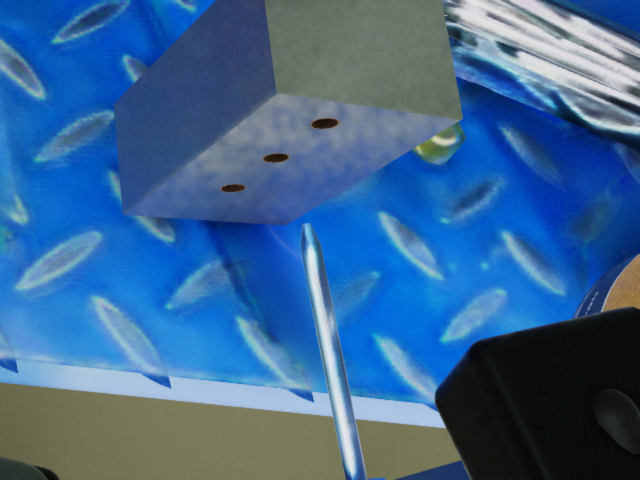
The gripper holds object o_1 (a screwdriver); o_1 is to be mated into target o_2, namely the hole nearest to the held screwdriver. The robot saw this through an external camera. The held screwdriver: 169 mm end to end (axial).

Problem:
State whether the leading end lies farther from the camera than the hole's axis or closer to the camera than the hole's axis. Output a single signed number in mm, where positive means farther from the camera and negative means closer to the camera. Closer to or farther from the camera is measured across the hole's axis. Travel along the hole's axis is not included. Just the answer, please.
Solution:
4.7
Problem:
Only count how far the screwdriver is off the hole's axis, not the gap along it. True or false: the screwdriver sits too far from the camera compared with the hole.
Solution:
True
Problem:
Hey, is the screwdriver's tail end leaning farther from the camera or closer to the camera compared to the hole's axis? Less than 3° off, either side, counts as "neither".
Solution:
Farther
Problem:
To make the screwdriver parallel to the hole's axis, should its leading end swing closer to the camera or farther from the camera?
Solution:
Farther
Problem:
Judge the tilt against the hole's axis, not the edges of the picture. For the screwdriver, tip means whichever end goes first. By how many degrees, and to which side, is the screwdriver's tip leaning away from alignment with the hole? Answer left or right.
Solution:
4 degrees, left
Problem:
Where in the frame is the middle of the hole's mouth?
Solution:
[276, 158]
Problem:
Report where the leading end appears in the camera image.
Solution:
[305, 223]
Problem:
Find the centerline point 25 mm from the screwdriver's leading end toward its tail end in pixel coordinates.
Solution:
[324, 313]
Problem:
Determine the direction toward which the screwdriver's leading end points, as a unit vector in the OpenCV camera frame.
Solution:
[-0.20, -0.98, 0.08]
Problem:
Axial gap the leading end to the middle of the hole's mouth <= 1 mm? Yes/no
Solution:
No
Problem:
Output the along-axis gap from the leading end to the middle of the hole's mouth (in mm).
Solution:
18.2
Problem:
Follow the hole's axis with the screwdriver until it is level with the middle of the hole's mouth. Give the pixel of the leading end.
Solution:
[297, 161]
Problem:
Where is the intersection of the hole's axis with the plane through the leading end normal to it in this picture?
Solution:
[284, 221]
